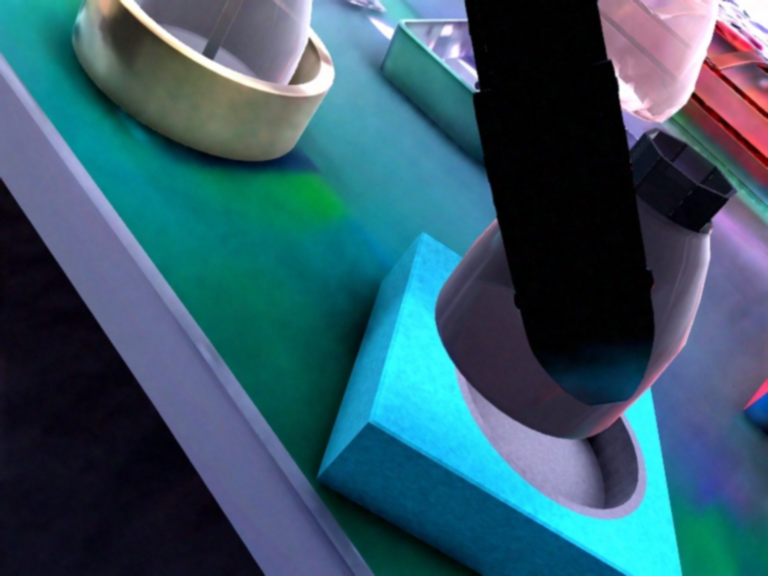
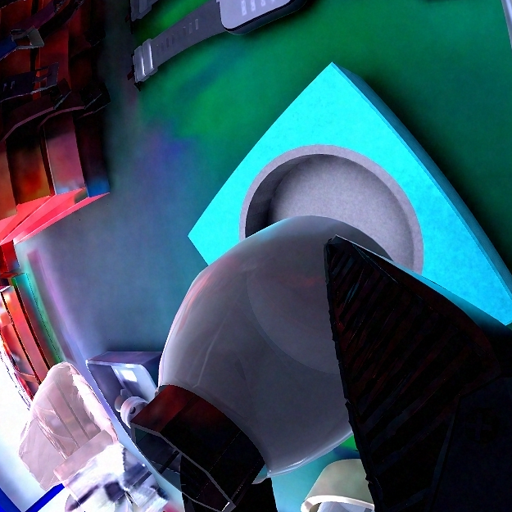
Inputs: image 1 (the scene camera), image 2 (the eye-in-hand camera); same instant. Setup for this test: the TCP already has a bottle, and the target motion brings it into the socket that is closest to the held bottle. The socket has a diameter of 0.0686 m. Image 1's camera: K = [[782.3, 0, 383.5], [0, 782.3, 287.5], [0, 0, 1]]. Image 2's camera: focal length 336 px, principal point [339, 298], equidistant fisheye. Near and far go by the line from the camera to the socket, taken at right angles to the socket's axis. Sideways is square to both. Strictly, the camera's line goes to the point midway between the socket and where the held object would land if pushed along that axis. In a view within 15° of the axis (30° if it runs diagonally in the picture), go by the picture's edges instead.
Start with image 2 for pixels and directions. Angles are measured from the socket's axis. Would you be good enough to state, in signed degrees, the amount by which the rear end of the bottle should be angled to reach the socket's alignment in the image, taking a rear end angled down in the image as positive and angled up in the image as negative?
-4°

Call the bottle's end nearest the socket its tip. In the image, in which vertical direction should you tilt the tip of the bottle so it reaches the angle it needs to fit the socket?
Down

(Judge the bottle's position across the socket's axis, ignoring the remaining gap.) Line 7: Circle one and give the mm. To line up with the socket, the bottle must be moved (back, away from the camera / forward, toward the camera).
Forward, toward the camera, 10 mm

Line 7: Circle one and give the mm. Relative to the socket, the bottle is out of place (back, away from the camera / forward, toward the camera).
Back, away from the camera, 10 mm

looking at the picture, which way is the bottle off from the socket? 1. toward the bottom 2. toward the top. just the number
1

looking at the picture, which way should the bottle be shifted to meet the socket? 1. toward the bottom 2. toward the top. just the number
2

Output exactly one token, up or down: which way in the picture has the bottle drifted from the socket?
down
